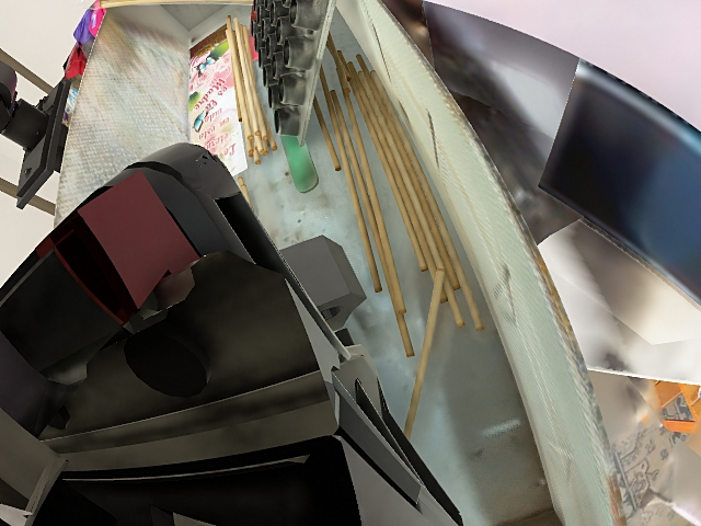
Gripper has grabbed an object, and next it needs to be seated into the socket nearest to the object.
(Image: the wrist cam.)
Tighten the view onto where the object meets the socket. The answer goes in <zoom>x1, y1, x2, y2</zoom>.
<zoom>270, 270, 380, 380</zoom>
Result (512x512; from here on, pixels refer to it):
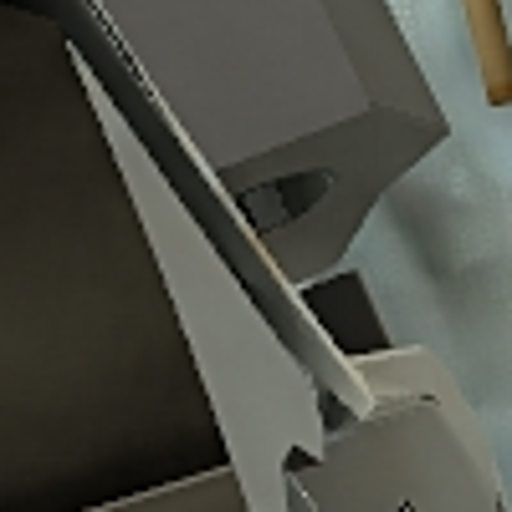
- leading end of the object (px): (301, 295)
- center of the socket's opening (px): (260, 210)
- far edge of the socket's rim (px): (268, 229)
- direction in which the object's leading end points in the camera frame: [-0.42, -0.88, 0.23]
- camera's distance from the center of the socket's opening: 13.4 cm
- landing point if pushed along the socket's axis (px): (274, 235)
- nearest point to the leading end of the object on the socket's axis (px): (289, 274)

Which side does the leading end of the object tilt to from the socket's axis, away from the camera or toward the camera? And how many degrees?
toward, 8°

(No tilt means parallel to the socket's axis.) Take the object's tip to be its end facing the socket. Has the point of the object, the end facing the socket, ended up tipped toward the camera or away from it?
Toward the camera

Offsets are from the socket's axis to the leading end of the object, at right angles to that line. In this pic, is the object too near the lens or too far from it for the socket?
Too far
